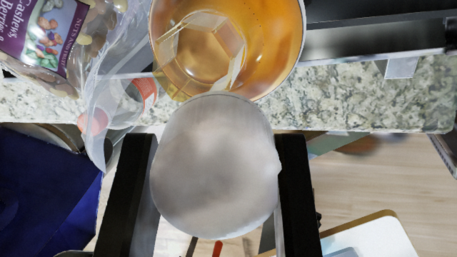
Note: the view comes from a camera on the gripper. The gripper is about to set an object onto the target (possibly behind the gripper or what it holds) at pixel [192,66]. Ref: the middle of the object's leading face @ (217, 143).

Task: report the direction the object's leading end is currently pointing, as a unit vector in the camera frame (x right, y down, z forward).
[0.02, -0.37, 0.93]
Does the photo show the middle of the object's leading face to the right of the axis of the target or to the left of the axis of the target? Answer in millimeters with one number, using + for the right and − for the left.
10
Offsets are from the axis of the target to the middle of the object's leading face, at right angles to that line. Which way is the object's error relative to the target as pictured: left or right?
Right
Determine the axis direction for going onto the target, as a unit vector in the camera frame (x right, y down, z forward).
[0.18, -0.40, 0.90]
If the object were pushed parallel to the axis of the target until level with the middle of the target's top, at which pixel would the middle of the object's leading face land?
(226, 124)
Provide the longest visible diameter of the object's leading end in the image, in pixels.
110 px
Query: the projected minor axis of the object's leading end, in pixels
100 px
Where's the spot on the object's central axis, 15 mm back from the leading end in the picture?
(215, 168)
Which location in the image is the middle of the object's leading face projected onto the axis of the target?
(179, 79)
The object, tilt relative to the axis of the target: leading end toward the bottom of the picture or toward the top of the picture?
Down
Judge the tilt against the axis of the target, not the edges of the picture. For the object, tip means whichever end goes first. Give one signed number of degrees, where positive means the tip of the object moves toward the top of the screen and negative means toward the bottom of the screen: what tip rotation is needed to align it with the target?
2
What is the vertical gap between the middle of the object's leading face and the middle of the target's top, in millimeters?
13 mm
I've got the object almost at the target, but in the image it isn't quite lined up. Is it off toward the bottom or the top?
bottom
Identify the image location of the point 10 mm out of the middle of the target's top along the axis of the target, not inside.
(182, 75)
